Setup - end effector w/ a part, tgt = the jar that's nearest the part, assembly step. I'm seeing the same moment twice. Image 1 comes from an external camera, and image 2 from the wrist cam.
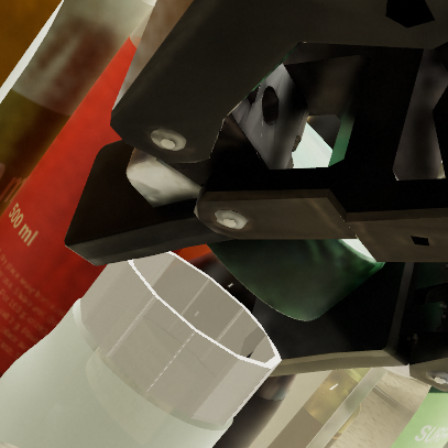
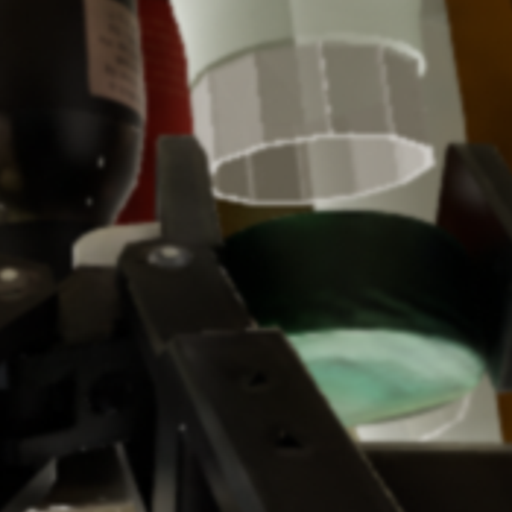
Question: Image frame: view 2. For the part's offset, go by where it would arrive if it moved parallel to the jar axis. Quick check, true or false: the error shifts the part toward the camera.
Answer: False
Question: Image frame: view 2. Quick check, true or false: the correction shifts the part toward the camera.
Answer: True
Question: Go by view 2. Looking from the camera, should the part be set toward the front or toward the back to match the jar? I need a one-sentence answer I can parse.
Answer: It should be set toward the front.
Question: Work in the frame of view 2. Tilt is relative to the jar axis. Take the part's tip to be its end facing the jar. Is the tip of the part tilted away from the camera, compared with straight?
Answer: Yes
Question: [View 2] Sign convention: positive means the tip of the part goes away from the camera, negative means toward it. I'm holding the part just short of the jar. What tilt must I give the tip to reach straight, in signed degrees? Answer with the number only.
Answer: -14.2
